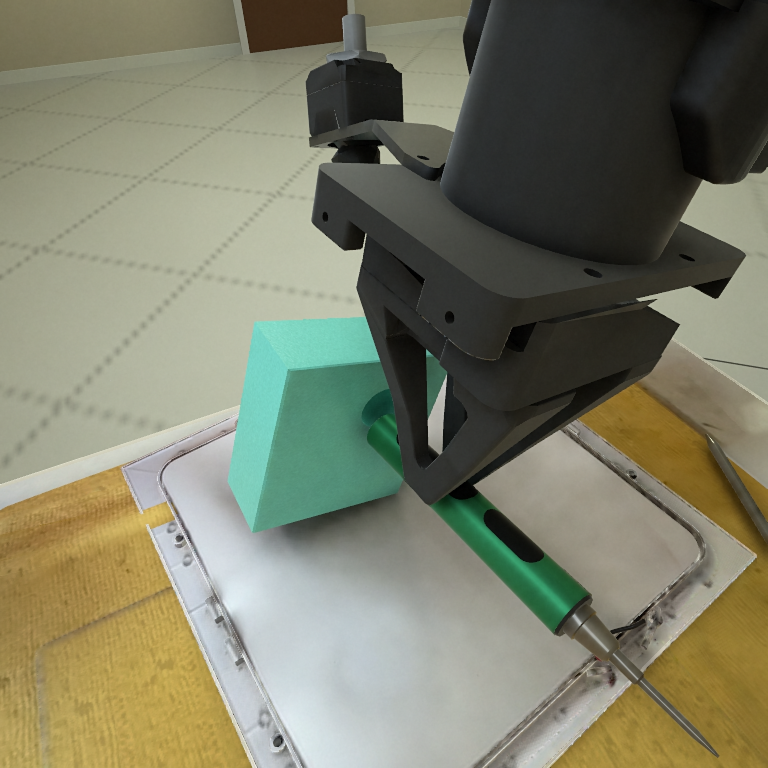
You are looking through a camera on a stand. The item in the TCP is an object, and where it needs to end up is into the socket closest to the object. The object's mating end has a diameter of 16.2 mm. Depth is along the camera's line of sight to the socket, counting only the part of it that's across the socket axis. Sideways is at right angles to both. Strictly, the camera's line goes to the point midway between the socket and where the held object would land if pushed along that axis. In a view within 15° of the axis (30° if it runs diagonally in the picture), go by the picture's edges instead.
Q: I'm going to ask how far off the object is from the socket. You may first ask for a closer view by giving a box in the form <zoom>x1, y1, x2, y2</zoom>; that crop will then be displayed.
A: <zoom>300, 340, 540, 580</zoom>
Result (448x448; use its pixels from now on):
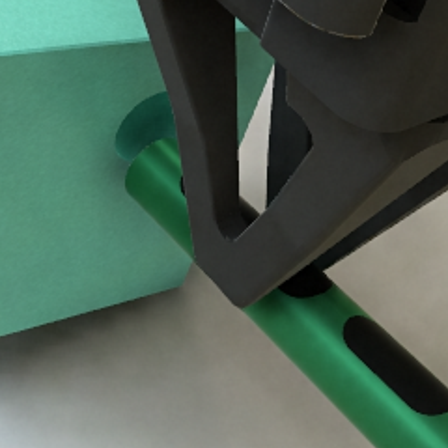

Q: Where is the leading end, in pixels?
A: (153, 166)

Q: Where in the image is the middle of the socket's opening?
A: (154, 127)

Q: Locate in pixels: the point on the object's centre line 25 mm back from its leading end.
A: (226, 238)

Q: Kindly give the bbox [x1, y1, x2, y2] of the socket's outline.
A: [114, 91, 191, 162]

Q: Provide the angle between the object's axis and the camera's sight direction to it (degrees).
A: 55

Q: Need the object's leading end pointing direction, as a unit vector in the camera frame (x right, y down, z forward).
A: [-0.59, -0.52, 0.62]

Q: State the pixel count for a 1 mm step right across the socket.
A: 4.7

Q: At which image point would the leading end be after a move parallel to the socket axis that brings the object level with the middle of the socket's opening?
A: (142, 152)

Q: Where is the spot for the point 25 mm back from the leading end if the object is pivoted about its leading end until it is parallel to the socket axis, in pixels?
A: (217, 247)

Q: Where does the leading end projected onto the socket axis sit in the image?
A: (165, 140)

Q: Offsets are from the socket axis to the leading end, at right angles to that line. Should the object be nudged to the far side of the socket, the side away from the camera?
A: No

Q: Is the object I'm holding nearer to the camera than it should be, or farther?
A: It's farther than it should be.

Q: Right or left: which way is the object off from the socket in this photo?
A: It's off to the left.

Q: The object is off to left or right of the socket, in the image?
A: Left

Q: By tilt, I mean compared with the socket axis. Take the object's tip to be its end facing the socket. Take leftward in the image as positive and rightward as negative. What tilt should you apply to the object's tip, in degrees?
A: -6°
